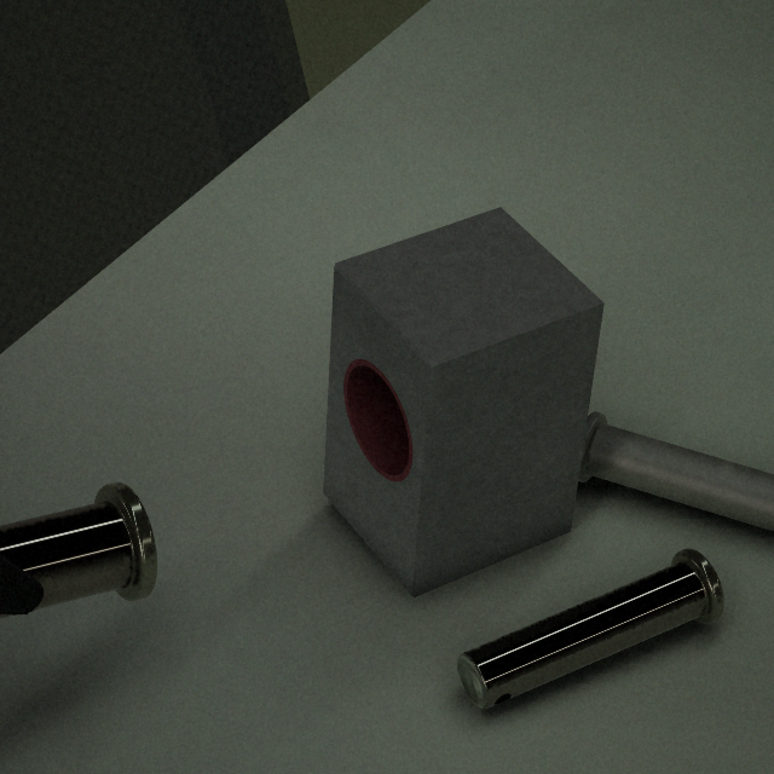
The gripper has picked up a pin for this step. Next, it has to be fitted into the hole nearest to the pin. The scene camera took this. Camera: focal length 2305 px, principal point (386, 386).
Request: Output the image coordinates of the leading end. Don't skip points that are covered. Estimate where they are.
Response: (133, 539)

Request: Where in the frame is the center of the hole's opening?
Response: (377, 420)

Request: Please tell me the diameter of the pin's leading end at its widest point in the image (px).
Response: 120

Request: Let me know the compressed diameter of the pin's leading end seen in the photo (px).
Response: 44

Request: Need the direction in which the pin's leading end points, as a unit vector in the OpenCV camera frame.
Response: [0.86, -0.19, 0.47]

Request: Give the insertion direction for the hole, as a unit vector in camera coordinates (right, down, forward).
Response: [0.84, -0.31, 0.43]

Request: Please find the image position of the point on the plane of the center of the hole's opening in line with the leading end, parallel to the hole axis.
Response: (386, 442)

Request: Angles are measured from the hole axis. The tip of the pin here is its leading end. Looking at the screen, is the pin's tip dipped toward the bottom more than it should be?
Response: Yes

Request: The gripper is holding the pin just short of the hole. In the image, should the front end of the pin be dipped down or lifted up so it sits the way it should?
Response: up

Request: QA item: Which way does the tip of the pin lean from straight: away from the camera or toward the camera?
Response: The tip leans 3° away from the camera.

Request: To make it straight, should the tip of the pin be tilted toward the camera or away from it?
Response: The tip should be tilted 3° toward the camera.
